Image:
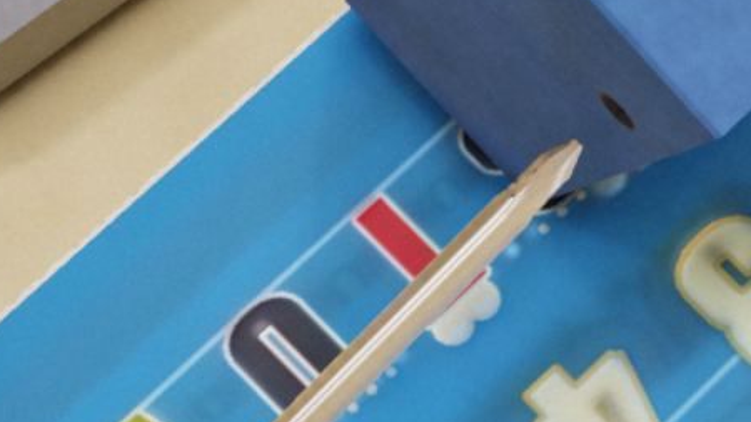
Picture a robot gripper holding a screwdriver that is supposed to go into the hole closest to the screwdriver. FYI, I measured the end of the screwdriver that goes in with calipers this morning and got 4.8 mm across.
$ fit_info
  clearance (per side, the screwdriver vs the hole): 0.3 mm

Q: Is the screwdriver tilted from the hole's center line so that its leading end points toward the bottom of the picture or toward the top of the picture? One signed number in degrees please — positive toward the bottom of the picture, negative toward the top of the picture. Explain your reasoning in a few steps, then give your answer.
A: Leading end at [578, 142]
30 mm back along its center line: [389, 334]
If it were straight, that would be at [383, 326]
The difference has a component of 9.6 px toward the bottom of the picture
At about 9.1 px/mm, that's 9.6 / 9.1 = 1.1 mm
Its rear end leans asin(1.1 / 30) = 2° that way, so its leading end points toward the top of the picture
Final answer: -2
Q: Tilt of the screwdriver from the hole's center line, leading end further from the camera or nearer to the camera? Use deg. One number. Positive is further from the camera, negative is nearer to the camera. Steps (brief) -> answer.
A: If it were straight, the screwdriver would be seen about 78° from end-on
It's seen about 83° from end-on
Its rear end leans 83 - 78 = 5° further from the camera, so its leading end points nearer to the camera
Final answer: -5
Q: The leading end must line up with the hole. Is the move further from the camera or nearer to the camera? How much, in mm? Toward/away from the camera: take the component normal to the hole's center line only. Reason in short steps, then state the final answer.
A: Leading end at [578, 142], hole at [617, 111]
Gap along the axis ≈ 4.7 mm
Pushed straight in, it lands at [608, 114]
Its miss has a component of 8.8 px further from the camera
Scale that way ≈ 2.03 px/mm
Offset = 8.8 / 2.03 = 4.3 mm
Final answer: 4.3 mm nearer
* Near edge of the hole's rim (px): [621, 107]
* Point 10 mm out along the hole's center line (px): [552, 172]
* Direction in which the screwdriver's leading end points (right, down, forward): [0.69, -0.71, 0.10]
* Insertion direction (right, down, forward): [0.70, -0.68, 0.20]
